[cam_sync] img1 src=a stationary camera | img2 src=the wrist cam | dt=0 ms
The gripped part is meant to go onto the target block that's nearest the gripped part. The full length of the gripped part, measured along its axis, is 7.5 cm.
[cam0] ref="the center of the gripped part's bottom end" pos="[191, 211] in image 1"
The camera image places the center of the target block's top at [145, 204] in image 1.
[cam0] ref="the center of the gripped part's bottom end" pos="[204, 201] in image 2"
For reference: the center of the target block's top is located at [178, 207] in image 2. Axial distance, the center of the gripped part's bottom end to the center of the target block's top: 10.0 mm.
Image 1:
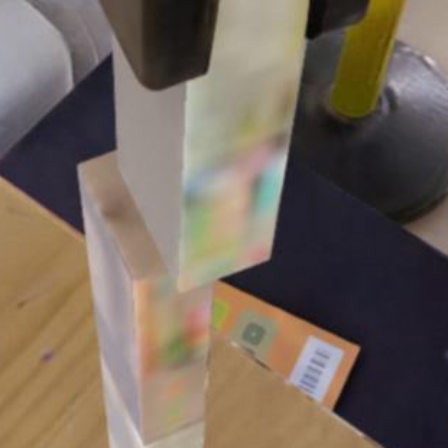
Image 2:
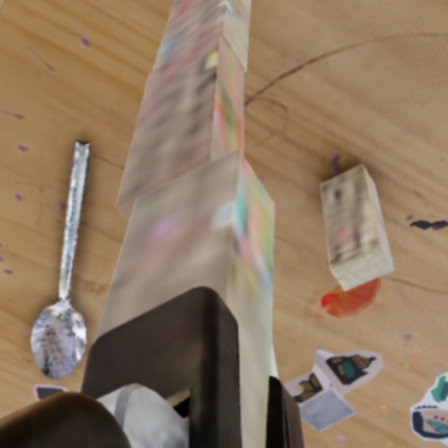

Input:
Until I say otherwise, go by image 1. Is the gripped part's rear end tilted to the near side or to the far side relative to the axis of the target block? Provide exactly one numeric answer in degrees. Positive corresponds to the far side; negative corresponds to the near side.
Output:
+1

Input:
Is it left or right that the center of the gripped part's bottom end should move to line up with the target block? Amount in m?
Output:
left, 0.0073 m

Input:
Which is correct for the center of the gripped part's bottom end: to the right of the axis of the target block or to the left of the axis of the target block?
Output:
right

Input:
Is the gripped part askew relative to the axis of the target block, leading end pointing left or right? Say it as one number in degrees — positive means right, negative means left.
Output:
0

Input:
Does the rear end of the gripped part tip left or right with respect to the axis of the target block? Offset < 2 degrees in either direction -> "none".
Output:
none

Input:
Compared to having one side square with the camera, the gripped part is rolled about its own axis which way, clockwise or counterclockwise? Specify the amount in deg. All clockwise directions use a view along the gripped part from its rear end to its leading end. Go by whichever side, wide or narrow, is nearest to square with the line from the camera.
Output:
counterclockwise, 27 degrees

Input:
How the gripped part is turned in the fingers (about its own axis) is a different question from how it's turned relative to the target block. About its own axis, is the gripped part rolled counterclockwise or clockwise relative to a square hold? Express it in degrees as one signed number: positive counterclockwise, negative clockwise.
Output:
0

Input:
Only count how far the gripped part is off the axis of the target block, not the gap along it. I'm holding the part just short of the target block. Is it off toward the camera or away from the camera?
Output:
It's off toward the camera.

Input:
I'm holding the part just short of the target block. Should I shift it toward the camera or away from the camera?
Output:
I should shift it away from the camera.
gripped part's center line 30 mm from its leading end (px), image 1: [198, 90]
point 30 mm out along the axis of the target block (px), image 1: [143, 95]
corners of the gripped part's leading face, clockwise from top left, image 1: [116, 165], [202, 136], [271, 260], [179, 295]
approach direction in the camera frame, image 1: [0.03, 0.59, 0.81]
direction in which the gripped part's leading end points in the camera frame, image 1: [0.02, 0.60, 0.80]
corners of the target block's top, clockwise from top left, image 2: [113, 205], [208, 156], [245, 208], [150, 253]
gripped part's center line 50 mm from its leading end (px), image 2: [180, 373]
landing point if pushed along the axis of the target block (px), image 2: [207, 176]
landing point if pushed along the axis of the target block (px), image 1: [190, 243]

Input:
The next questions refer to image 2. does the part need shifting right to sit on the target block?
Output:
no

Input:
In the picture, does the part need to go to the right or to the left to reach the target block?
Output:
It needs to go to the left.
